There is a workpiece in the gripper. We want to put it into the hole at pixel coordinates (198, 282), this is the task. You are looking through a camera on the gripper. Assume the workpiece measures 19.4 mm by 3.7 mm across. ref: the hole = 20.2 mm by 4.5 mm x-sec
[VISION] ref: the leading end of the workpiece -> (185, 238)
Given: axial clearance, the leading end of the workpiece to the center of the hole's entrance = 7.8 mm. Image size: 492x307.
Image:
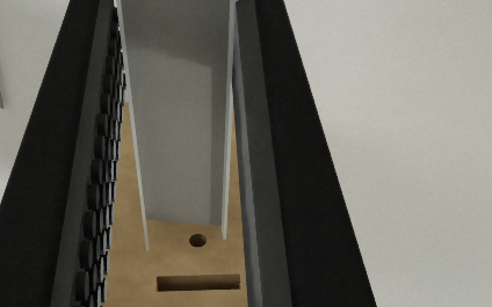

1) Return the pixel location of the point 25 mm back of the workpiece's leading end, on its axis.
(183, 180)
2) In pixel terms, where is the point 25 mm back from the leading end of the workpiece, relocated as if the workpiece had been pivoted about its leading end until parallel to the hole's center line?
(182, 160)
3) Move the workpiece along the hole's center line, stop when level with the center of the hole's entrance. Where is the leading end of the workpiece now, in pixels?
(186, 260)
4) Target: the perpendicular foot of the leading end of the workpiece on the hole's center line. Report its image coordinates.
(197, 260)
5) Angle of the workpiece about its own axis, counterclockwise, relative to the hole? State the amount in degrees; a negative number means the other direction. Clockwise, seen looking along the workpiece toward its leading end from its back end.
8
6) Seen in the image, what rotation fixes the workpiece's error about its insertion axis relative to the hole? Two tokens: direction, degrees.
clockwise 8
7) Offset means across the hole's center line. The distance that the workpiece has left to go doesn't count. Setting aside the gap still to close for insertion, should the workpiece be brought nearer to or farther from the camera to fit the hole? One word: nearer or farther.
nearer
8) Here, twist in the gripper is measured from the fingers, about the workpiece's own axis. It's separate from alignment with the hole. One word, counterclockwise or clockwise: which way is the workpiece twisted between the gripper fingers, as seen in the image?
counterclockwise
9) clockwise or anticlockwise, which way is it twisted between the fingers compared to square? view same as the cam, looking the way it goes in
anticlockwise
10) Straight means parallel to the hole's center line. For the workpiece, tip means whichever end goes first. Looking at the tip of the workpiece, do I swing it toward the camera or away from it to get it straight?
Toward
